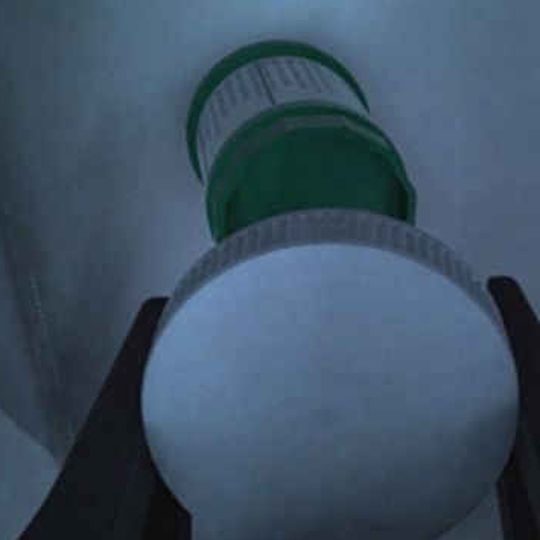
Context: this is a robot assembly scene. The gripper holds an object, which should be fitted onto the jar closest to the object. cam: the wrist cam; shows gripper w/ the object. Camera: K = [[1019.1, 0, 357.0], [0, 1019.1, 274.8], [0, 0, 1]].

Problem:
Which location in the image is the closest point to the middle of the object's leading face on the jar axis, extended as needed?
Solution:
(401, 419)

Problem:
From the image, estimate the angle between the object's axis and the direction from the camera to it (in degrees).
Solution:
29

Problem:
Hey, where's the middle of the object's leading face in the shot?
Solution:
(331, 376)

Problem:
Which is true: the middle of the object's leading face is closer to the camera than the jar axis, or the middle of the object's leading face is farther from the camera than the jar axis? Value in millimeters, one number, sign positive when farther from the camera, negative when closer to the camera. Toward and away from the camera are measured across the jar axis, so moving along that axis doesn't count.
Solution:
-9

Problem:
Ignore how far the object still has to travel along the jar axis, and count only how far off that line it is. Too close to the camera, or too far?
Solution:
Too close.

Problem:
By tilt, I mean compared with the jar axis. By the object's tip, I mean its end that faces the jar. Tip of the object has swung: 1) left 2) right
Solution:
2

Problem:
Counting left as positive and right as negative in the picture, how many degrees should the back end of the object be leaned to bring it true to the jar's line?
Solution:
-9°

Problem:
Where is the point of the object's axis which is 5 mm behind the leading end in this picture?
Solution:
(331, 398)

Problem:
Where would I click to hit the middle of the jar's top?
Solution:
(318, 223)

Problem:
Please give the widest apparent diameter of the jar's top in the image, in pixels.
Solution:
207

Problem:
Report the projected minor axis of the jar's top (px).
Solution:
184

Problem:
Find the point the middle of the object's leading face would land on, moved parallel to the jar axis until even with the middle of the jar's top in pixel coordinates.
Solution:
(267, 188)

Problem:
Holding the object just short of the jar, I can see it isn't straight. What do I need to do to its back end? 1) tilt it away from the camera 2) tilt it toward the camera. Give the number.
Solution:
1
